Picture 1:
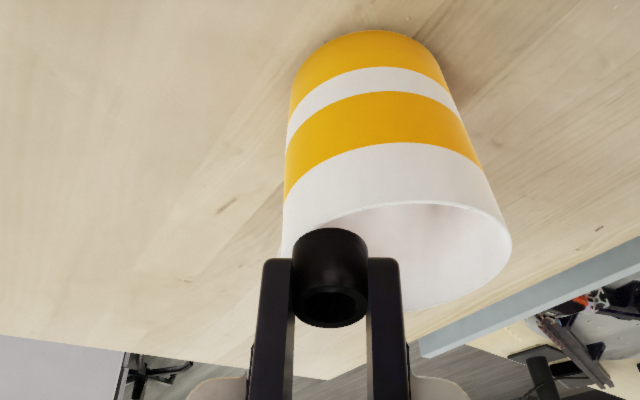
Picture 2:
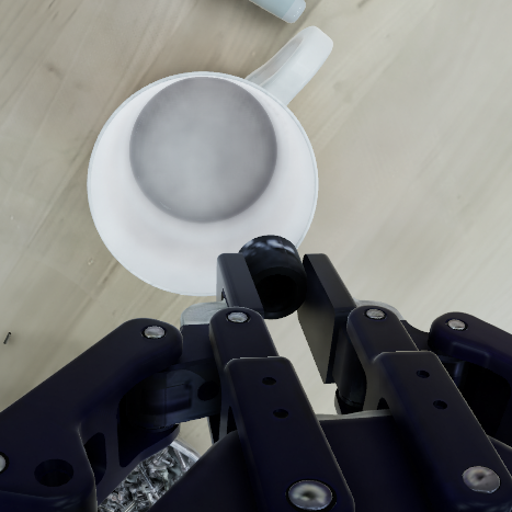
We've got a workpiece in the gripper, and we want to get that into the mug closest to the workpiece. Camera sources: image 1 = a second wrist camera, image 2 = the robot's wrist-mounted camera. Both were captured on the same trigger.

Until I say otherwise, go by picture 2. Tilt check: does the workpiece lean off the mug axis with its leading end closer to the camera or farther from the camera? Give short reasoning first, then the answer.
If it were straight, the workpiece would be seen about 22° from end-on
It's seen about 32° from end-on
Its tail end leans 32 - 22 = 10° farther from the camera, so its leading end points closer to the camera
=> closer
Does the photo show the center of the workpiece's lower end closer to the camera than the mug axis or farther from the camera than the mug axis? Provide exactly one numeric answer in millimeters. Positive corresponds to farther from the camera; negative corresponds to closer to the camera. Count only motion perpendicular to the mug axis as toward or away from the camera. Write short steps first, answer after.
Picture 2: leading end at (266, 263), mug at (202, 189)
Picture 1: leading end at (330, 253), mug at (393, 269)
Let g be the gap along the axis, d the offset away from picture 2's camera, and s the offset to the right in picture 2
s ≈ 16.4 mm
In picture 2 it looks 22.0 mm out along the axis: 0.24 g + 0.95 d - 0.19 s = 22.0
In picture 1 it looks -6.5 mm out along the axis: 0.89 g - 0.46 d - 0.01 s = -6.5
Solving: g = 5.8 mm, d = 25.0 mm
=> 25.0
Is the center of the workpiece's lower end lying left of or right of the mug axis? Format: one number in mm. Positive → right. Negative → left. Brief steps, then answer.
Leading end at (266, 263), mug at (202, 189)
Gap along the axis ≈ 5.8 mm
Pushed straight in, it lands at (265, 257)
Its miss has a component of 52.5 px right
Scale that way ≈ 3.2 px/mm
Offset = 52.5 / 3.2 = 16.4 mm
=> 16.4
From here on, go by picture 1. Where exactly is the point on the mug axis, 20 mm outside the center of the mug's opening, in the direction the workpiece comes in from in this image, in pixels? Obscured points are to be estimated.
(404, 330)
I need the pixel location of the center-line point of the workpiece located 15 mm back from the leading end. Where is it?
(330, 300)
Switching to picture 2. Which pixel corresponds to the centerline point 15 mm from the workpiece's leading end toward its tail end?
(274, 290)
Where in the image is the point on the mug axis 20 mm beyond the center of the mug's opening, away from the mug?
(201, 206)
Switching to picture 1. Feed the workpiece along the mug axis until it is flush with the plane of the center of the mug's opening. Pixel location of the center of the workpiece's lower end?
(328, 235)
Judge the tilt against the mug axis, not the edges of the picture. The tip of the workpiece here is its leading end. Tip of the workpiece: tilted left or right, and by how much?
Right by 2°
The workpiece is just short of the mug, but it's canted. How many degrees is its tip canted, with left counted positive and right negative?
-2°
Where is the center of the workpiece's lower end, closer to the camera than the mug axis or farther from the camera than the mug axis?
closer
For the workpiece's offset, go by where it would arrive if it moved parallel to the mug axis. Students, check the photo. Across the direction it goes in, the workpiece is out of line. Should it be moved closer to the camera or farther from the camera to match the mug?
Farther
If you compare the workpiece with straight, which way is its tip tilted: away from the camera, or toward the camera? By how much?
Away from the camera, 10 degrees
